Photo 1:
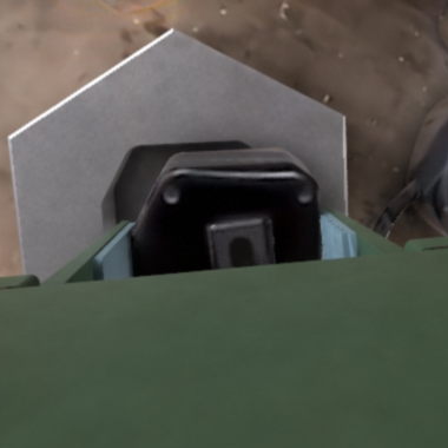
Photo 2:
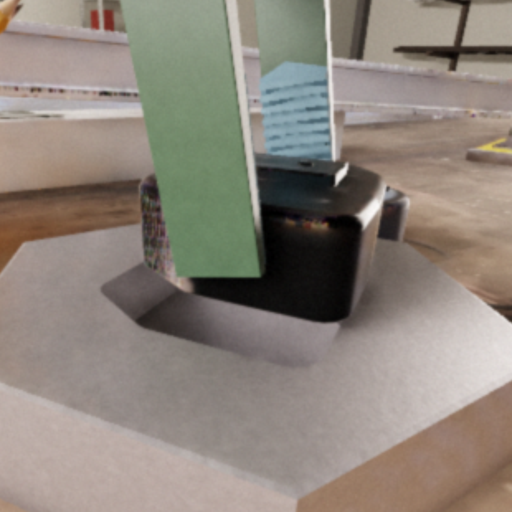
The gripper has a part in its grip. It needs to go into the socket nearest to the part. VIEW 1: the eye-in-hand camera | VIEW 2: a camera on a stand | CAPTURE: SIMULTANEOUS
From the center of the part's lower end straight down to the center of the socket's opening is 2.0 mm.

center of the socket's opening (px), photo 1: (186, 220)
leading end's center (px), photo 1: (226, 225)
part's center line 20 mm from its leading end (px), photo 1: (228, 247)
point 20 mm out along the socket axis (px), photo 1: (182, 241)
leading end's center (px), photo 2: (262, 263)
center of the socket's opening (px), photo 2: (233, 285)
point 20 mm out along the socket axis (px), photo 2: (237, 223)
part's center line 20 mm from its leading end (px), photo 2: (267, 204)
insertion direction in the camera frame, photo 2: [-0.02, 0.89, 0.45]
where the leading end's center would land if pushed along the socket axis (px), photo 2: (262, 268)
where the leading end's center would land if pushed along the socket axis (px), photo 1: (226, 223)
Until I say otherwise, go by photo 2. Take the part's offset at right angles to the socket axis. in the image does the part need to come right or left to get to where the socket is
left
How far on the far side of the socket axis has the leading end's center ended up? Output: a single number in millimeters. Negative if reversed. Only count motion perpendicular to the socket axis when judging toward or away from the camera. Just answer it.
+16
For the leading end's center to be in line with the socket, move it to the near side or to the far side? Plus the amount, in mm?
near side, 16 mm
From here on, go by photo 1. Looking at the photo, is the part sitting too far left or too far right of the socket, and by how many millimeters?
Too far right, 18 mm
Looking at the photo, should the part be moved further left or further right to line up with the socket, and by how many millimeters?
Further left, 18 mm
